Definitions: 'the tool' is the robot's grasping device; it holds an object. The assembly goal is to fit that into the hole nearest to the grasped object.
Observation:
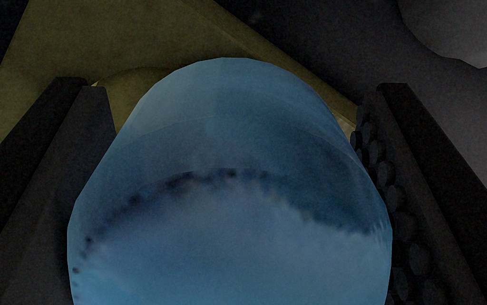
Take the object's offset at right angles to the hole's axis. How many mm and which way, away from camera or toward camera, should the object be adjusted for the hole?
9.2 mm away from the camera.

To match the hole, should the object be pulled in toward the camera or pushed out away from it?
Pushed out

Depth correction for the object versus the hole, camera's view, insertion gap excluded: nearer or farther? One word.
farther

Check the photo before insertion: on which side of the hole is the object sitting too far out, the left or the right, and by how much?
The right, 13.9 mm

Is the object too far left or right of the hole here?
right
